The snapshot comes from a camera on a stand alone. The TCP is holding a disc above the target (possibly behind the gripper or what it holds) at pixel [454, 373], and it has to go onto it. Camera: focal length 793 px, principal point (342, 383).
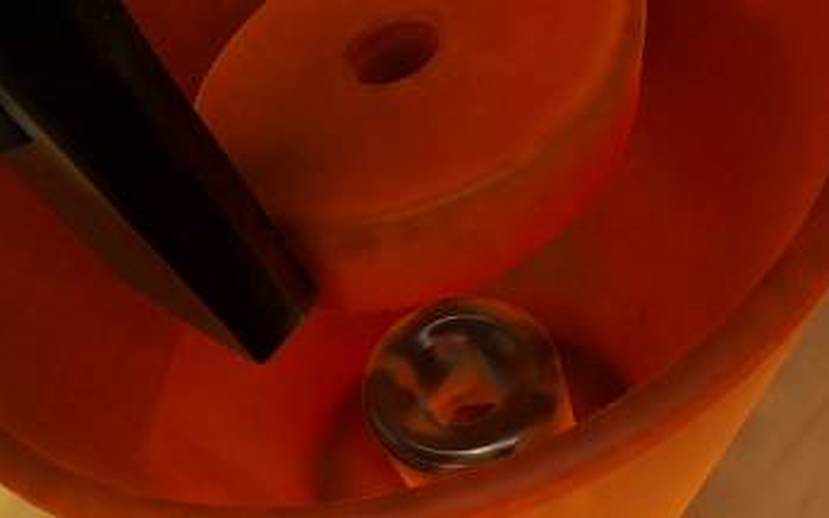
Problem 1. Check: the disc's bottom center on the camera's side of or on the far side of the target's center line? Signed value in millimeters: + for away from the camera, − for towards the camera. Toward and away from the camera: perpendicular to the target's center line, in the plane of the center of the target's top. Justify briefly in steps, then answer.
Bottom at (414, 140), target at (454, 373)
Gap along the axis ≈ 42.4 mm
Pushed straight on, it lands at (487, 374)
Its miss has a component of 11.7 px towards the camera
Scale that way ≈ 6.46 px/mm
Offset = 11.7 / 6.46 = 1.8 mm
So: -1.8
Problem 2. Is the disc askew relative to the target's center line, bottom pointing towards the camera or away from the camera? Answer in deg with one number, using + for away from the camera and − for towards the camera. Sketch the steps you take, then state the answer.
If it were straight, the disc would be seen about 48° from end-on
It's seen about 49° from end-on
Its rear end leans 49 - 48 = 1° away from the camera, so its bottom points towards the camera
So: -1
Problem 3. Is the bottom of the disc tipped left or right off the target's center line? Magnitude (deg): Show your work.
Bottom at (414, 140)
10 mm back along its center line: (378, 46)
If it were straight, that would be at (384, 46)
The difference has a component of 5.8 px left
At about 13.13 px/mm, that's 5.8 / 13.13 = 0.4 mm
Its rear end leans asin(0.4 / 10) = 2° that way, so its bottom points right
So: right, 2°
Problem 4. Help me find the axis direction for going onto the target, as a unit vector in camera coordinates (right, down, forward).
[0.30, 0.47, 0.83]
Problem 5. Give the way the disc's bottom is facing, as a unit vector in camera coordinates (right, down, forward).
[0.35, 0.49, 0.80]
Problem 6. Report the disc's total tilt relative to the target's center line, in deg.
3°
